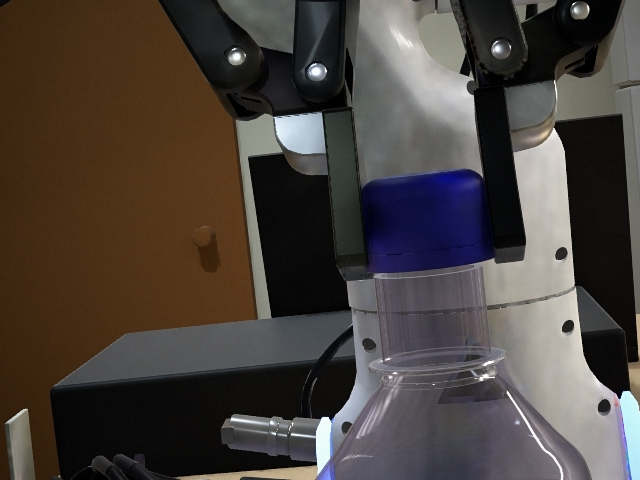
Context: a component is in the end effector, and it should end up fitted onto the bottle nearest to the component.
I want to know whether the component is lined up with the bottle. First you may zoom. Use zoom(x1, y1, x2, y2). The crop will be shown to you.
zoom(290, 150, 510, 370)
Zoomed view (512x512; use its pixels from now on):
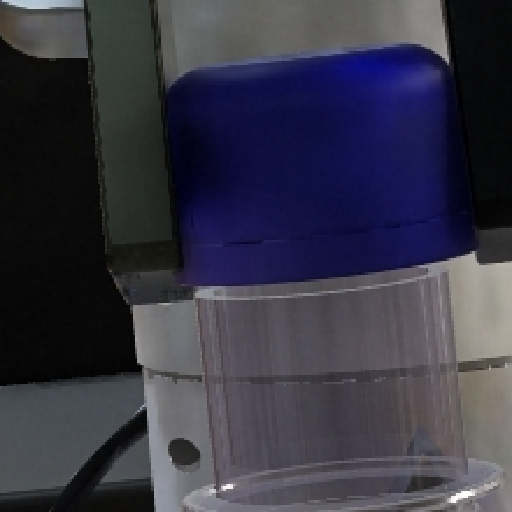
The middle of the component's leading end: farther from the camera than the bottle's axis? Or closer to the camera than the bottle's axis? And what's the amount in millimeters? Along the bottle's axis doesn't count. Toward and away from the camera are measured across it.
Unclear from this view: probably between 6.0 mm closer and 5.0 mm farther. I'd look again from closer, or from another side.
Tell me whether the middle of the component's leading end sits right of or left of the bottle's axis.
Right
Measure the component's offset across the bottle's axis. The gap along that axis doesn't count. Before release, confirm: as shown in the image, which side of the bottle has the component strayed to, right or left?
Right
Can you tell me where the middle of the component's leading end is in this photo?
(326, 264)
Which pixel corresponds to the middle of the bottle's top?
(320, 281)
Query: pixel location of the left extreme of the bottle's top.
(192, 294)
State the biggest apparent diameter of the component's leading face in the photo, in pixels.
311 px
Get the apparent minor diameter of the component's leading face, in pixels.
29 px
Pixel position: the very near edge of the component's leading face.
(328, 279)
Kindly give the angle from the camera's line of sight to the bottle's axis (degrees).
84.6°
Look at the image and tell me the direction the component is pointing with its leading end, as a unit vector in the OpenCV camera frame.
[0.12, 0.99, 0.07]
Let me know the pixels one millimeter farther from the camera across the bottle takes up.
1.0
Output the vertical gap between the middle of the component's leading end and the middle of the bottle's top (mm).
1.8 mm
